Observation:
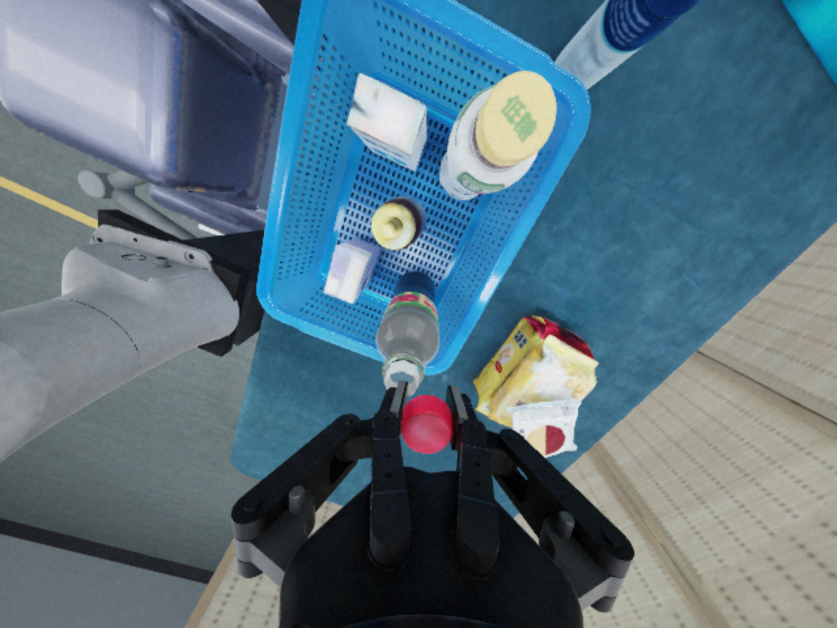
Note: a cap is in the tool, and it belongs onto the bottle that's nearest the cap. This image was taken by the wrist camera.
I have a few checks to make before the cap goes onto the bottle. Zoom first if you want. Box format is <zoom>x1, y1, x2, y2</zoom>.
<zoom>350, 350, 490, 490</zoom>
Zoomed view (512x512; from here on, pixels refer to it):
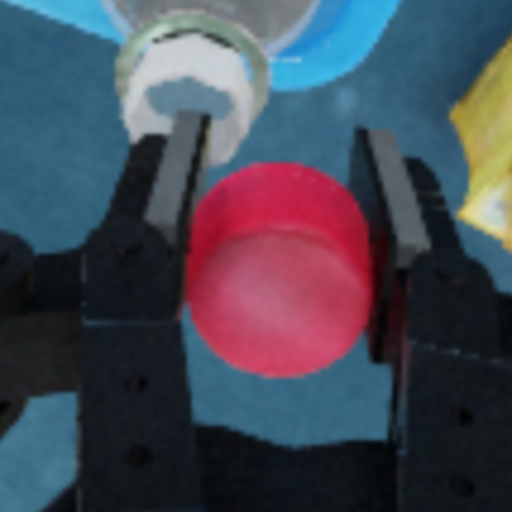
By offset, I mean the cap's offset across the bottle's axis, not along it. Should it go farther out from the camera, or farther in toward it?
Farther in toward the camera, 3 mm.
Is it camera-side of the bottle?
No.
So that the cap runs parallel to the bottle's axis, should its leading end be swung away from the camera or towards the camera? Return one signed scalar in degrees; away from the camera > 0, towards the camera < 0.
-9.4
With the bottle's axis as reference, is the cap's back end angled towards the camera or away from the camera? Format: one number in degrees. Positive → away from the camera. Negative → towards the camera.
-9.4
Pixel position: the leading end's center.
[278, 240]
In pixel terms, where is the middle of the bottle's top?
[186, 122]
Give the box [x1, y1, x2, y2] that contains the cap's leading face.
[190, 161, 367, 315]
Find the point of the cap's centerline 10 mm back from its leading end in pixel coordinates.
[279, 279]
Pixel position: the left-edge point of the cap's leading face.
[190, 233]
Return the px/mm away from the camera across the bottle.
4.1
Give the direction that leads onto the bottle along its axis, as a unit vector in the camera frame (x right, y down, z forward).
[0.03, -0.39, 0.92]
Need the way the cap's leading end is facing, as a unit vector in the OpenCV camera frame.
[0.03, -0.24, 0.97]
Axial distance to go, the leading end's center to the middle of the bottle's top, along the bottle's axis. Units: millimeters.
25 mm
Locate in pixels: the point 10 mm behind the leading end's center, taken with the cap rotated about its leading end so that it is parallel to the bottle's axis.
[278, 287]
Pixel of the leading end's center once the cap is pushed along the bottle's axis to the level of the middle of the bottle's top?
[279, 143]
